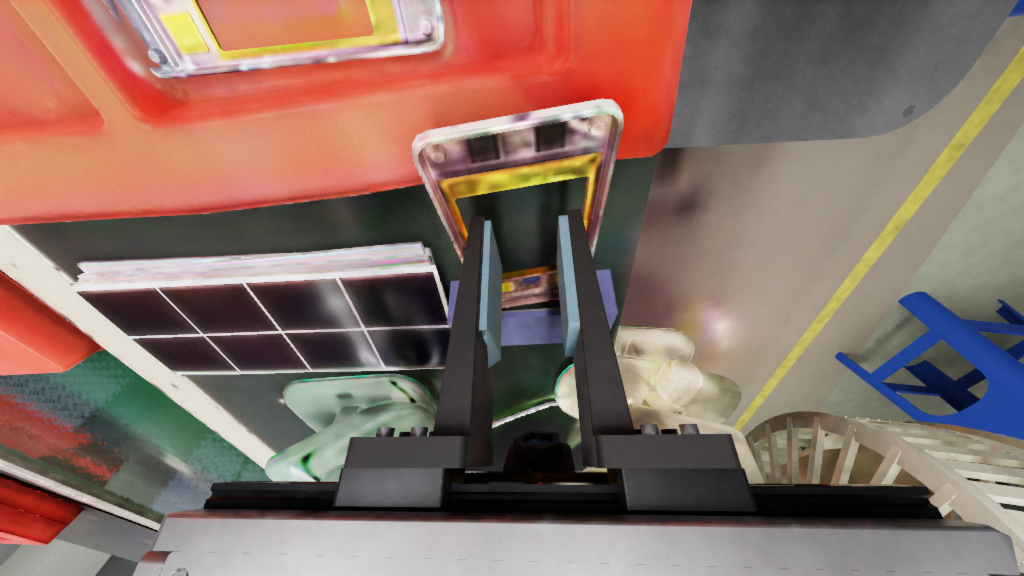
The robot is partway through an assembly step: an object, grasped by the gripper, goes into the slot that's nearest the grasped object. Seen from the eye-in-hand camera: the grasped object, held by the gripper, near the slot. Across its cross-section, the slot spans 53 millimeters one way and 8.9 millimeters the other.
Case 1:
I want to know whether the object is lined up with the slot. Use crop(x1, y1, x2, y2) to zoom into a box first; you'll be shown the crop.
crop(420, 40, 760, 380)
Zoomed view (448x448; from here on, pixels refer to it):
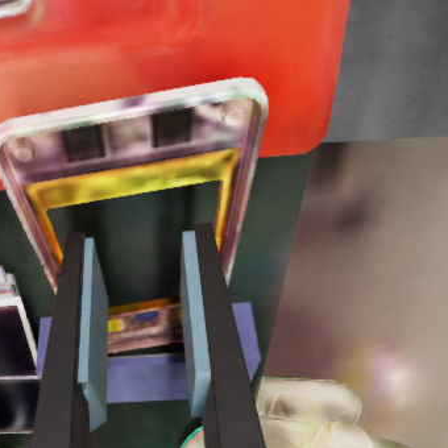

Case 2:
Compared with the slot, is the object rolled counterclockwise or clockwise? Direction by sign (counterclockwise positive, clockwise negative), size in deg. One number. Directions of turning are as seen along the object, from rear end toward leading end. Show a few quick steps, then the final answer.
Across its leading end, its midline runs from (89, 351) to (211, 332)
Matched to the slot, that would run from (89, 345) to (212, 338)
So it's rolled about 6° counterclockwise
Answer: 6

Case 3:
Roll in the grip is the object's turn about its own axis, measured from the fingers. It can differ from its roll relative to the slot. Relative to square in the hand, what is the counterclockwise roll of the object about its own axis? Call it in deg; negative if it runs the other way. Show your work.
Across its leading end, its midline runs from (89, 351) to (211, 332)
Square in the fingers, that would run from (89, 344) to (212, 338)
So it's rolled about 7° counterclockwise
Answer: 7

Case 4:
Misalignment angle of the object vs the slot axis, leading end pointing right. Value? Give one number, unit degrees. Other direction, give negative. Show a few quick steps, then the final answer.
Leading end at (149, 341)
50 mm back along its center line: (141, 262)
If it were straight, that would be at (136, 262)
The difference has a component of 4.3 px right
At about 3.8 px/mm, that's 4.3 / 3.8 = 1.1 mm
Its rear end leans asin(1.1 / 50) = 1° that way, so its leading end points left
Answer: -1

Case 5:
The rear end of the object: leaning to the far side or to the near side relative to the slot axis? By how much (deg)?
1 deg to the near side

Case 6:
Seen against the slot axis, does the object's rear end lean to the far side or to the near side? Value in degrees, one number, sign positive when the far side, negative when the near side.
-1
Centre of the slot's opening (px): (144, 343)
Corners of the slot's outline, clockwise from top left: (75, 337), (215, 328), (217, 350), (74, 359)
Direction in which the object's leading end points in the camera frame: [0.11, 0.45, 0.89]
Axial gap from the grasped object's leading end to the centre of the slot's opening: 1.4 mm
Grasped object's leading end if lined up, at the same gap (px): (144, 342)
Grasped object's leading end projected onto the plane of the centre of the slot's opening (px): (150, 343)
